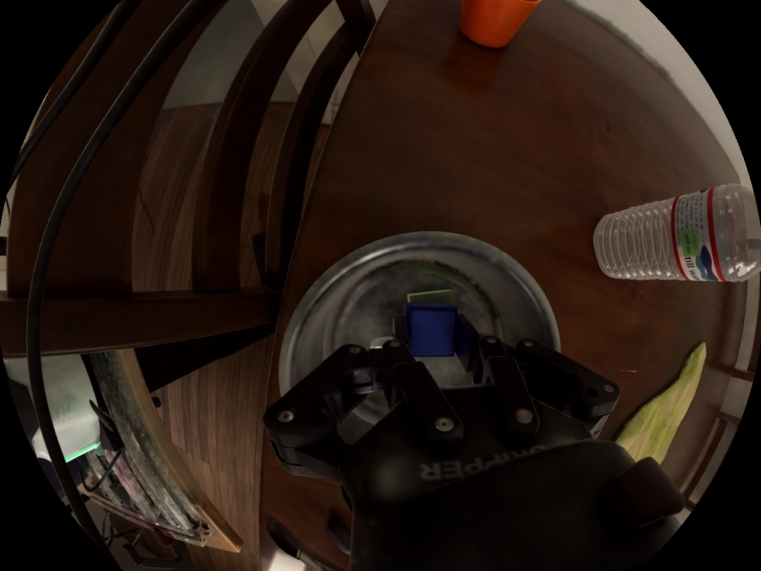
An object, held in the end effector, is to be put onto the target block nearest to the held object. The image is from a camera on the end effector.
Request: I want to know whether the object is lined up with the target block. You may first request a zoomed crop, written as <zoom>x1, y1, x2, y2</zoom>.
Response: <zoom>340, 270, 460, 390</zoom>
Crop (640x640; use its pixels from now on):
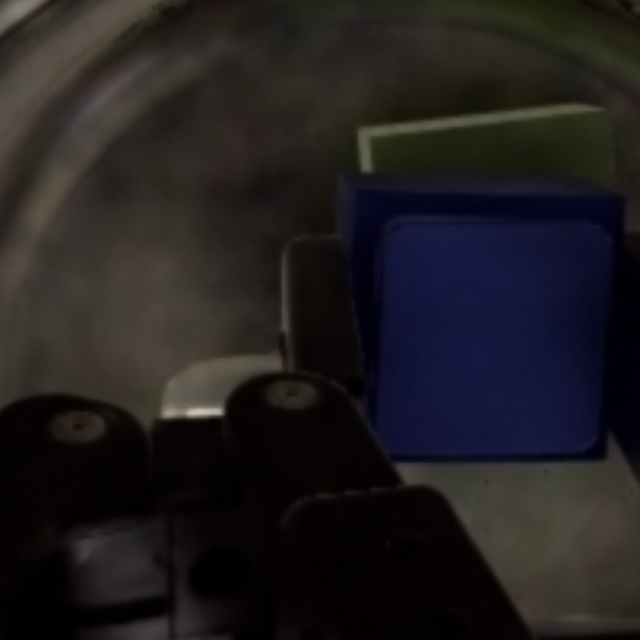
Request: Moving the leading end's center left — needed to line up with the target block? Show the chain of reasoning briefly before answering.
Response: Leading end at [455, 298], target block at [502, 245]
Gap along the axis ≈ 2.3 mm
Pushed straight on, it lands at [453, 294]
Its miss has a component of 48.4 px left
Scale that way ≈ 7.67 px/mm
Offset = 48.4 / 7.67 = 6.3 mm
Final answer: No
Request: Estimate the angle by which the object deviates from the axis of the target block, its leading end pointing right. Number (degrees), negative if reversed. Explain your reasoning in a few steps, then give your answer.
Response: Leading end at [455, 298]
20 mm back along its center line: [488, 332]
If it were straight, that would be at [481, 331]
The difference has a component of 7.0 px right
At about 8.71 px/mm, that's 7.0 / 8.71 = 0.8 mm
Its tail end leans asin(0.8 / 20) = 2° that way, so its leading end points left
Final answer: -2
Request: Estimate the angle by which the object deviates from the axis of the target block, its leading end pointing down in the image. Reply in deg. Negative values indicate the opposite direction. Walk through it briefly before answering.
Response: Leading end at [455, 298]
20 mm back along its center line: [488, 332]
If it were straight, that would be at [481, 331]
The difference has a component of 1.4 px down in the image
At about 8.65 px/mm, that's 1.4 / 8.65 = 0.2 mm
Its tail end leans asin(0.2 / 20) = 1° that way, so its leading end points up in the image
Final answer: -1
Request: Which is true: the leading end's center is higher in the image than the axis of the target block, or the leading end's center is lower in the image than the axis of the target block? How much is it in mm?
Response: 6.3 mm lower
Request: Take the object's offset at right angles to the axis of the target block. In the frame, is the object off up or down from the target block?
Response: down
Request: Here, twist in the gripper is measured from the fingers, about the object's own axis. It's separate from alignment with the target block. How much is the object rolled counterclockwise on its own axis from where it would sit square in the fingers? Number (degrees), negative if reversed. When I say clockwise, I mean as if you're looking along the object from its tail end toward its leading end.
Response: -1
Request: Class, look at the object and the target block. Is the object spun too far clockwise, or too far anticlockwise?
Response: clockwise
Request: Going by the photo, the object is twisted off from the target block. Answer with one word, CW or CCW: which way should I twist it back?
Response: CCW
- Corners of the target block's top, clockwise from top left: [367, 135], [611, 107], [630, 349], [391, 381]
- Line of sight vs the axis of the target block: 13°
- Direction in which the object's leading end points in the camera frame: [-0.02, -0.04, 1.00]
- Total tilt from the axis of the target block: 2°
